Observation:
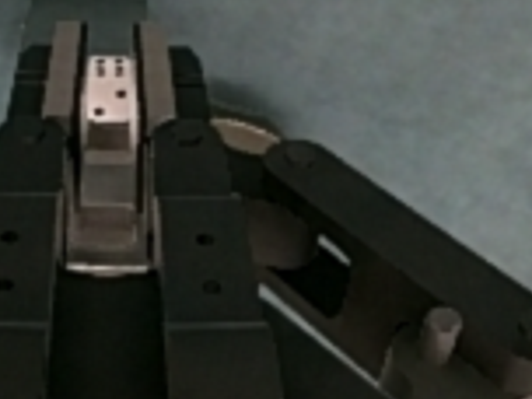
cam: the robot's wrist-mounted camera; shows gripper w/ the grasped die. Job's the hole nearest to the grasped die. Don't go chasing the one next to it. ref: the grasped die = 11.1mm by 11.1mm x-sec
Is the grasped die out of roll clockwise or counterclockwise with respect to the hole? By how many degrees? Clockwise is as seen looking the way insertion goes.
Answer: Unclear from this view: probably between 21.0° clockwise and 8.0° counterclockwise. A closer look or another angle would help.
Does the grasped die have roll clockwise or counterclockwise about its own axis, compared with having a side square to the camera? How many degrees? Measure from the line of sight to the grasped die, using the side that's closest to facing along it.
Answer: Unclear from this view: probably between 14.0° clockwise and 15.0° counterclockwise. A closer look or another angle would help.
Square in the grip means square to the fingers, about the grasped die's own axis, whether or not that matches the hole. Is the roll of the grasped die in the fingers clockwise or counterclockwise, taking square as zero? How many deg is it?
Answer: Hard to tell from this view: somewhere between 3.0° clockwise and 25.0° counterclockwise. I'd look again from closer, or from another side.
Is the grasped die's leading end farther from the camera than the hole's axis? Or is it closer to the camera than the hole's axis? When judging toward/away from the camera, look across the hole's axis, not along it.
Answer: Closer
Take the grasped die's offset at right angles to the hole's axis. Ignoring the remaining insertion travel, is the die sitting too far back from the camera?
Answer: No.
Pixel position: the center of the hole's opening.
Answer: (106, 143)
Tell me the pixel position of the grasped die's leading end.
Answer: (109, 110)
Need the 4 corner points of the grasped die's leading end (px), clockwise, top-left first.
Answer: (85, 96), (132, 97), (134, 124), (84, 124)
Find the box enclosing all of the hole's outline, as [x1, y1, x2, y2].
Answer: [77, 126, 133, 161]
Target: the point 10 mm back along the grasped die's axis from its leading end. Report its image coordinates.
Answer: (109, 71)
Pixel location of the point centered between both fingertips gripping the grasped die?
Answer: (109, 78)
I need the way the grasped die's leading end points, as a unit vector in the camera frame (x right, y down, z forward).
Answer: [-0.06, 0.90, 0.44]
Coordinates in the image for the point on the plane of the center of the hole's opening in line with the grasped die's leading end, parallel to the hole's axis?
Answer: (108, 150)
